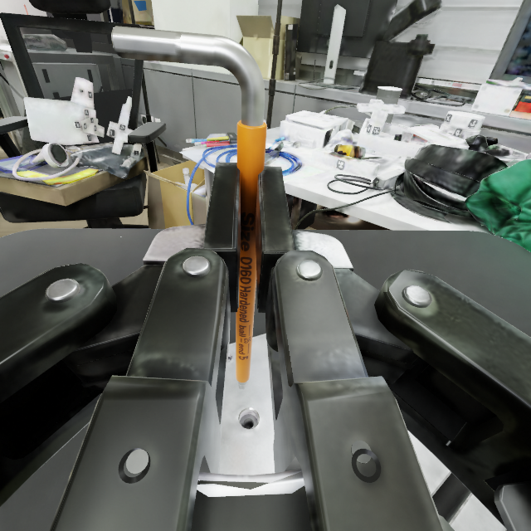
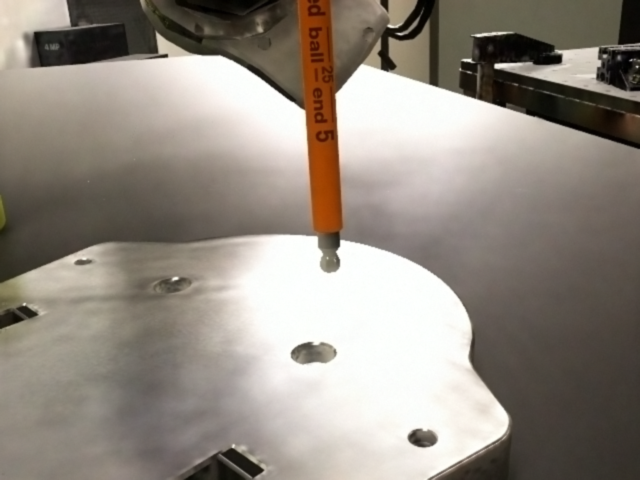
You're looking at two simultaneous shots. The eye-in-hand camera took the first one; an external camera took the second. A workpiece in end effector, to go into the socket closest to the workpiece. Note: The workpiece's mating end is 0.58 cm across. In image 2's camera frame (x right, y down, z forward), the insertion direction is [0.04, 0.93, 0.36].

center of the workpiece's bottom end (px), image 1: (242, 386)
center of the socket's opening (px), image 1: (249, 418)
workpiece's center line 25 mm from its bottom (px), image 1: (243, 362)
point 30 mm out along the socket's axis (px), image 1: (250, 391)
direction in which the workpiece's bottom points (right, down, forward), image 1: [-0.07, 0.75, 0.66]
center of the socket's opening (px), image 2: (313, 353)
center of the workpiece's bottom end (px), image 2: (330, 270)
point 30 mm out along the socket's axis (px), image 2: (308, 254)
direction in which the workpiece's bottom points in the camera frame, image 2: [0.06, 0.96, 0.28]
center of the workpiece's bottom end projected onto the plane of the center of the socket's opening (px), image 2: (334, 359)
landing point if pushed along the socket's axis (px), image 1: (241, 410)

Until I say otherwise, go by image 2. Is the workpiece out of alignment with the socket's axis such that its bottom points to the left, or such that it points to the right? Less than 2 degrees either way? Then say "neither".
neither

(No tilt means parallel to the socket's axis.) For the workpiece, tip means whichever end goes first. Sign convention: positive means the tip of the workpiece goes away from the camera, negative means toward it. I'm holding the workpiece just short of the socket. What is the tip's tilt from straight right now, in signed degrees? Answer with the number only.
-5

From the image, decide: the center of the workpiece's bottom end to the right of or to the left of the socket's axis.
right

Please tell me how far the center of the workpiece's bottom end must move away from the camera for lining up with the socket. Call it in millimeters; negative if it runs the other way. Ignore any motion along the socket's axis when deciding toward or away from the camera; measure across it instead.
3.8

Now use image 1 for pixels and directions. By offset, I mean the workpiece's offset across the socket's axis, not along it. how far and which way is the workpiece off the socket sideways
5.0 mm left

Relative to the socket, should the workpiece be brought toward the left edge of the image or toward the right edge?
It should be brought toward the right edge.
